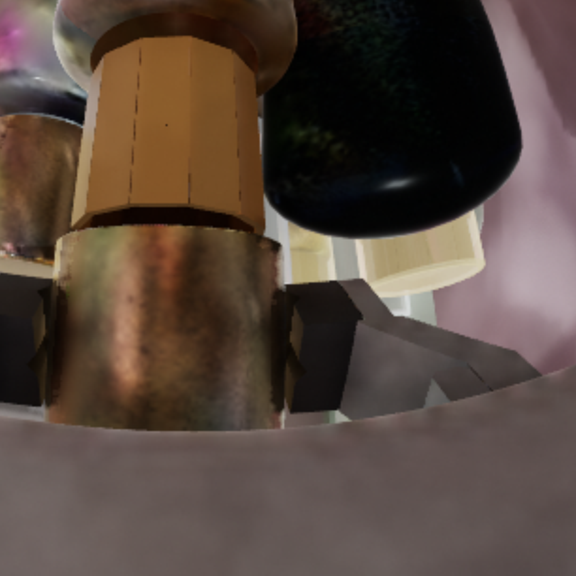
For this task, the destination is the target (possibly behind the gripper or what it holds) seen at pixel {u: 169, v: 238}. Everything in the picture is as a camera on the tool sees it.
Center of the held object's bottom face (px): (170, 252)
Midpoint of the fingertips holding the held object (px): (168, 315)
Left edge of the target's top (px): (72, 234)
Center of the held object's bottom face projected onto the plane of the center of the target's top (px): (170, 241)
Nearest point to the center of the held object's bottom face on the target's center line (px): (168, 249)

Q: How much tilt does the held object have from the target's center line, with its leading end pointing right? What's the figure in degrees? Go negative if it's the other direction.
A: 0

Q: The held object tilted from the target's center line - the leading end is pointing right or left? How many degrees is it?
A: 0 deg

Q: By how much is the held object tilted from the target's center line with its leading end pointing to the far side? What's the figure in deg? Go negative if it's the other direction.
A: -5

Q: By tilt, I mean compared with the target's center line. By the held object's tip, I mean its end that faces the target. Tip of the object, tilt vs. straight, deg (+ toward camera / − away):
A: 5°

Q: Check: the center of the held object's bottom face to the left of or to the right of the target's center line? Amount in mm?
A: 0.2 mm right
